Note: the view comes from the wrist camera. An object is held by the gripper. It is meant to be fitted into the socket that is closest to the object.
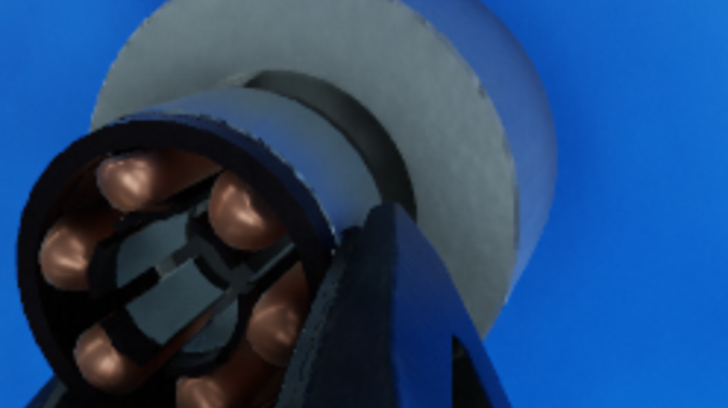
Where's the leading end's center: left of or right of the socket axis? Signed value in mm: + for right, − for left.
-0.3
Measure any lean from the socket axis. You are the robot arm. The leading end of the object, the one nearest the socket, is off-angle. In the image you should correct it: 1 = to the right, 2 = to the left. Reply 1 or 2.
1
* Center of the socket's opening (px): (278, 214)
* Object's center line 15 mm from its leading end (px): (202, 268)
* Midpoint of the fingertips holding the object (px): (248, 313)
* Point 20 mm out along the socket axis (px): (206, 261)
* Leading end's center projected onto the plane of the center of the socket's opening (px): (276, 215)
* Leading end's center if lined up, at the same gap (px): (254, 229)
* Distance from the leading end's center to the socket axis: 0.4 mm
